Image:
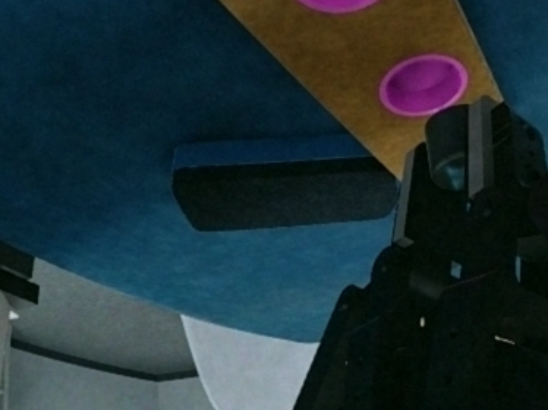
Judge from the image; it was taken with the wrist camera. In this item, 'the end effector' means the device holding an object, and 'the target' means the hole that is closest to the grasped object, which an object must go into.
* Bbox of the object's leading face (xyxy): [424, 103, 492, 145]
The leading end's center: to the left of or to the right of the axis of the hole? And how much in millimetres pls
Right, 7.6 mm
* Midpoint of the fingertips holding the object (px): [466, 154]
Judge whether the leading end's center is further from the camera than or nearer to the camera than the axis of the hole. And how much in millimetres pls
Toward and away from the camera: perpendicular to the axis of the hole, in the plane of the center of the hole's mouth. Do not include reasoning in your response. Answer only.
Nearer, 2.2 mm
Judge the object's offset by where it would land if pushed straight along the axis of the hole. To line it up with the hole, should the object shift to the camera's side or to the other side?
the other side
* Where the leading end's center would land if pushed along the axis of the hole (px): [443, 77]
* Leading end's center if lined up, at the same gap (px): [437, 136]
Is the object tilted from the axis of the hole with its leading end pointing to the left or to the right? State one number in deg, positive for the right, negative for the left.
+4.8
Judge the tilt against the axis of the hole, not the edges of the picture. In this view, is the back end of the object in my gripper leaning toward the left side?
Yes
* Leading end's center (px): [458, 126]
